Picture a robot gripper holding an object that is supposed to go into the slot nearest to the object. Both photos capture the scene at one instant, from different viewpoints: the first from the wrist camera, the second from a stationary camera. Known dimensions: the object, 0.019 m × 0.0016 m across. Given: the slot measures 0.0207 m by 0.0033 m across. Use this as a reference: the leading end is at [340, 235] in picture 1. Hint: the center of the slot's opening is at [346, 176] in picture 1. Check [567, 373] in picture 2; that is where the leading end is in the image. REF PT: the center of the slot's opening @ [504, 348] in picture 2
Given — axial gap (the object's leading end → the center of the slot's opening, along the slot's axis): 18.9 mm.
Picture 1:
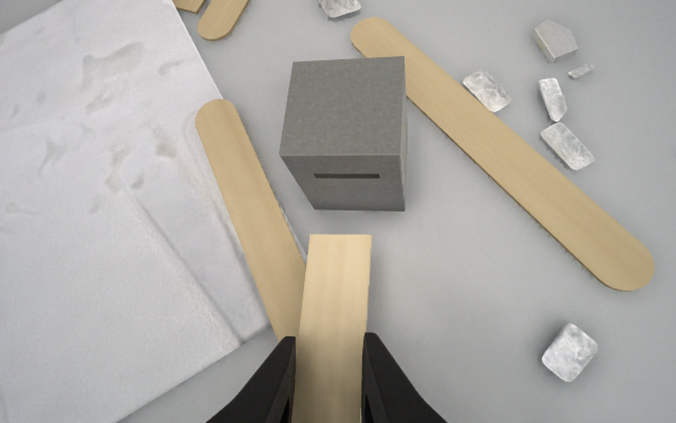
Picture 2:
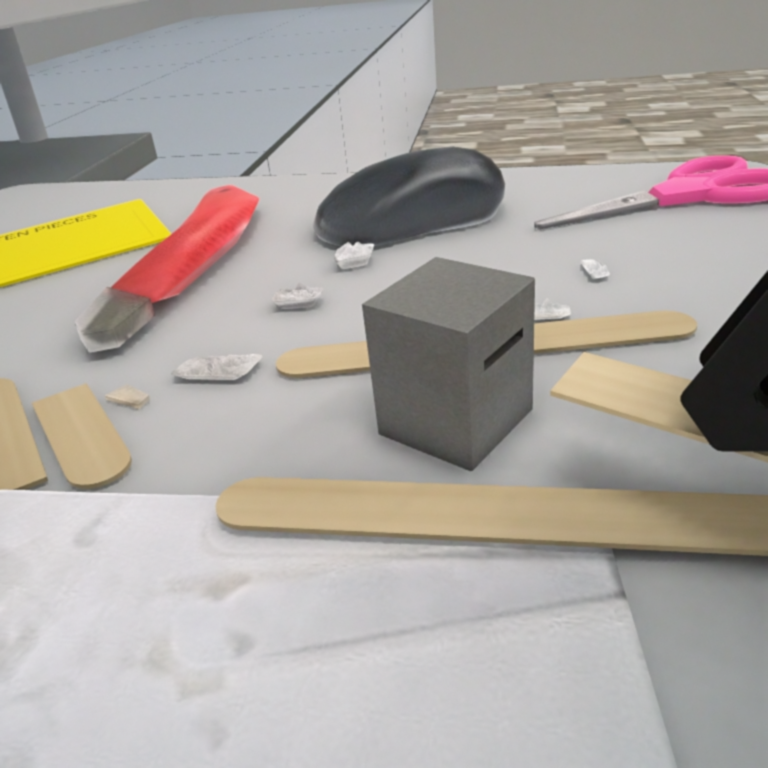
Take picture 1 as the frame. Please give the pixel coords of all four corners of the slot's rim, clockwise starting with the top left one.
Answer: [313, 173], [379, 173], [380, 178], [315, 178]
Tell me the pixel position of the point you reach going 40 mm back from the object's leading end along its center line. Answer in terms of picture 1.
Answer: [328, 376]
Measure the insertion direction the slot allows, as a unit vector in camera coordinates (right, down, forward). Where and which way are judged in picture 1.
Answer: [0.09, -0.94, 0.34]
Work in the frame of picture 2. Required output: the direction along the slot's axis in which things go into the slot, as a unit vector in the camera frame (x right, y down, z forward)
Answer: [-0.78, -0.27, 0.56]
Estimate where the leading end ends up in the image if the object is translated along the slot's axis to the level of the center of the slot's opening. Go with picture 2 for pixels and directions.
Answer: [503, 354]
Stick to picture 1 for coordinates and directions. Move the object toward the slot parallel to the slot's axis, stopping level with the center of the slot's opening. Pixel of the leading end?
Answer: [345, 178]
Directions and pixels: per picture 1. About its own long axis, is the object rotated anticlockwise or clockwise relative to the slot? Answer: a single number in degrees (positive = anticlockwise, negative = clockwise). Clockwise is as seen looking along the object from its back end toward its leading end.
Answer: 3.8
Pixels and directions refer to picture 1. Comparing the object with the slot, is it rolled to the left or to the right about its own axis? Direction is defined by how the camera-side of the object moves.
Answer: Left
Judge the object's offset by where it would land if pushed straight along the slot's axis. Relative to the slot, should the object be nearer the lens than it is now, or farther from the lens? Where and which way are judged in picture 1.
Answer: Nearer
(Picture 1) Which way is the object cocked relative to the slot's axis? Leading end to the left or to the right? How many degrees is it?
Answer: Left, 0.2°
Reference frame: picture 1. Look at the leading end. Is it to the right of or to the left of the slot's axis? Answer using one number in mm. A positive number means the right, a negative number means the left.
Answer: -0.2
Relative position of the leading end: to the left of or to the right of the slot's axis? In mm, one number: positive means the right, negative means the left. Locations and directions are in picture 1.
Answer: -0.2
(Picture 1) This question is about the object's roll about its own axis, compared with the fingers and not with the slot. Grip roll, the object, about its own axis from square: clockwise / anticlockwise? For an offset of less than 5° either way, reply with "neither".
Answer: Anticlockwise
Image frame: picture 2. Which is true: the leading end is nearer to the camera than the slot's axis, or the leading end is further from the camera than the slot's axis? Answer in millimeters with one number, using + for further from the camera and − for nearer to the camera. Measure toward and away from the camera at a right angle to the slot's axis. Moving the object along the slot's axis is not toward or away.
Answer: 0.5
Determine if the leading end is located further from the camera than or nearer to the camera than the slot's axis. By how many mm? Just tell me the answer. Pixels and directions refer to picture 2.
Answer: Further, 0.5 mm
